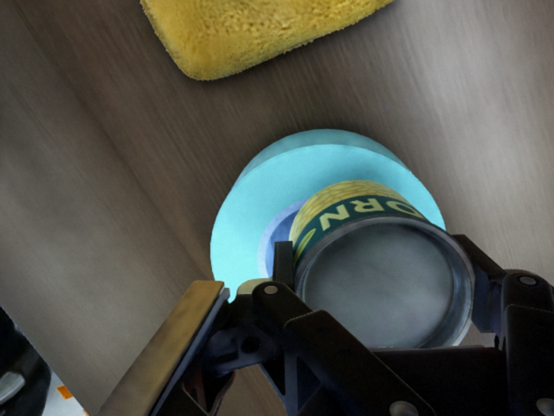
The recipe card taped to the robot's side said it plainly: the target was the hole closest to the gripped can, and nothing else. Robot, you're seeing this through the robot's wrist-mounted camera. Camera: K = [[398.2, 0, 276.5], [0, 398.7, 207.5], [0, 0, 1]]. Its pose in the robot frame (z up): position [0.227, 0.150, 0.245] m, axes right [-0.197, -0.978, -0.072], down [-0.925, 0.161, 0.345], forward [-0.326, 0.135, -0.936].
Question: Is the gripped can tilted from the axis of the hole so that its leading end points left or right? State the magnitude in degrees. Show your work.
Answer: Leading end at [354, 243]
50 mm back along its center line: [379, 296]
If it were straight, that would be at [369, 301]
The difference has a component of 10.5 px right
At about 2.79 px/mm, that's 10.5 / 2.79 = 3.8 mm
Its tail end leans asin(3.8 / 50) = 4° that way, so its leading end points left
Answer: 4° left
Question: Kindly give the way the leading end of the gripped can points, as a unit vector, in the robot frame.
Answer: [-0.04, 0.08, -1.00]
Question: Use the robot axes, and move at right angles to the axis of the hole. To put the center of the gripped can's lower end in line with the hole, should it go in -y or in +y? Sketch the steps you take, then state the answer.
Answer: Move right ≈ -15.6 mm, along [0.00, -1.00, 0.00]
Move away from the camera ≈ 17.9 mm, along [-1.00, 0.00, 0.00]
y: -15.6 × -1.0 + 17.9 × 0.0 = 15.6 mm
Answer: +y
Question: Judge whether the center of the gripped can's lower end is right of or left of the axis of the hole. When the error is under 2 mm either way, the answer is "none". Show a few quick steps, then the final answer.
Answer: Leading end at [354, 243], hole at [326, 261]
Gap along the axis ≈ 19.7 mm
Pushed straight in, it lands at [350, 227]
Its miss has a component of 29.1 px right
Scale that way ≈ 1.87 px/mm
Offset = 29.1 / 1.87 = 15.6 mm
Answer: Right
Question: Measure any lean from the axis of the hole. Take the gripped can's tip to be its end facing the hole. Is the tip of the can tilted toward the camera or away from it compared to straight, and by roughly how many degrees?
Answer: Away from the camera, 2°
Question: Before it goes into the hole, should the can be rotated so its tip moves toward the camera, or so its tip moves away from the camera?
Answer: It should be rotated so its tip moves toward the camera.
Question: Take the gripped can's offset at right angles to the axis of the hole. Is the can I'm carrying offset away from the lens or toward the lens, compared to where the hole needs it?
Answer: It's offset toward the lens.
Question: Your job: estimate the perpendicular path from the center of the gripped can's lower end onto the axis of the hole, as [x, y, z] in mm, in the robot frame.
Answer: [-17.9, 15.6, 0.0]
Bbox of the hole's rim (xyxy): [265, 203, 388, 313]
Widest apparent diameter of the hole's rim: 124 px
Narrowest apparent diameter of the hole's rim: 110 px
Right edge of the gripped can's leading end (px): [420, 231]
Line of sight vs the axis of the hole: 28°
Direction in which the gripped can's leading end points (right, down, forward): [0.01, -0.30, 0.95]
